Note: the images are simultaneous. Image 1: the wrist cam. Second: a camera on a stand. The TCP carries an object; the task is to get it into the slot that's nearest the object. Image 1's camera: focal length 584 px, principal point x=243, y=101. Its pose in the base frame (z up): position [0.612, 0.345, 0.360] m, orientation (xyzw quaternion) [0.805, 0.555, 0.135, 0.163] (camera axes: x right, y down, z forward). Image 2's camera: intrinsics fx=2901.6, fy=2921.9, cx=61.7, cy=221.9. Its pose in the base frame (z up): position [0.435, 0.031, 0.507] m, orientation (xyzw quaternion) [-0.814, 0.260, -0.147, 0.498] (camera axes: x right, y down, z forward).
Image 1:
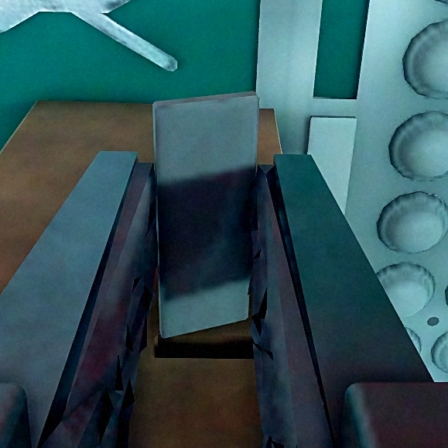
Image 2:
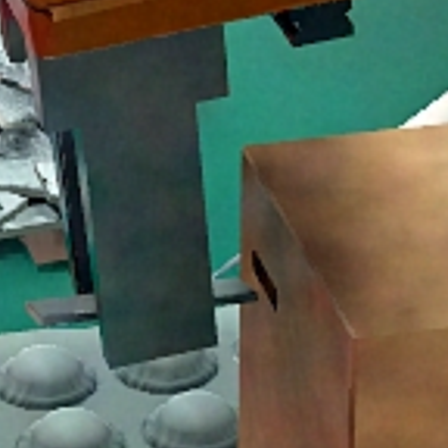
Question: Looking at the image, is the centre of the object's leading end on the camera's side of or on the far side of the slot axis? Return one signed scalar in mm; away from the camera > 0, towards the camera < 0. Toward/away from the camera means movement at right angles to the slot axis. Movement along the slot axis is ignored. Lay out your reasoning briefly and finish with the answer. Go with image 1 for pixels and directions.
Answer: Image 1: leading end at x=204, y=325, slot at x=206, y=346
Image 2: leading end at x=247, y=289, slot at x=264, y=280
Let g be the gap along the axis, d the offset away from image 1's camera, and s the offset to the right in image 1
s ≈ -0.3 mm
In image 1 it looks 2.5 mm out along the axis: 0.68 g + 0.73 d = 2.5
In image 2 it looks 2.6 mm out along the axis: 0.97 g + 0.11 d + 0.2 s = 2.6
Solving: g = 2.6 mm, d = 1.0 mm
=> 1.0
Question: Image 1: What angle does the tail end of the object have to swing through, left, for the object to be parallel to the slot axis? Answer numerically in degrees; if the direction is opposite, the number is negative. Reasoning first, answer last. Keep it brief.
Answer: Leading end at x=204, y=325
30 mm back along its center line: x=207, y=115
If it were straight, that would be at x=210, y=114
The difference has a component of 3.4 px left
At about 9.36 px/mm, that's 3.4 / 9.36 = 0.4 mm
Its tail end leans asin(0.4 / 30) = 1° that way, so its leading end points right
=> -1
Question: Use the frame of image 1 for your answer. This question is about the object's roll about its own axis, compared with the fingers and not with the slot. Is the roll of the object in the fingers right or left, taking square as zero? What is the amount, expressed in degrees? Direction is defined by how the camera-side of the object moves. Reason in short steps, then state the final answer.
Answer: Across its leading end, its midline runs from x=160, y=335 to x=246, y=315
Square in the fingers, that would run from x=159, y=325 to x=248, y=325
So it's rolled about 17° right
=> 17° right
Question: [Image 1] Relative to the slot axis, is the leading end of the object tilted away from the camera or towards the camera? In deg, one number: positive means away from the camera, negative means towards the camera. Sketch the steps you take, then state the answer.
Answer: If it were straight, the object would be seen about 45° from end-on
It's seen about 44° from end-on
Its tail end leans 45 - 44 = 1° towards the camera, so its leading end points away from the camera
=> 1
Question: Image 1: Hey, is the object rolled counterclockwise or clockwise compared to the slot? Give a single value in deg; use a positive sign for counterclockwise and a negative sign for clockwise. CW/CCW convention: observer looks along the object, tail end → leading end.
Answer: 17
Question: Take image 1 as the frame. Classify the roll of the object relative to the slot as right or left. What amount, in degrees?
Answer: 17° right
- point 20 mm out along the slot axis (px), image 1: x=210, y=217
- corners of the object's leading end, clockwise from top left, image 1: x=159, y=330, x=244, y=311, x=248, y=320, x=161, y=340
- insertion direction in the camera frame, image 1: [-0.05, 0.91, 0.41]
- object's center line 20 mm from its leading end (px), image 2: x=114, y=304
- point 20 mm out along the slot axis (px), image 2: x=131, y=296
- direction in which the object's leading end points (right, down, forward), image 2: [0.98, -0.11, 0.18]
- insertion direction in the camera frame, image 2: [0.98, -0.11, 0.17]
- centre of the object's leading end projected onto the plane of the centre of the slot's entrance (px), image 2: x=265, y=287
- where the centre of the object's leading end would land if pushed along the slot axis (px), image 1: x=204, y=340
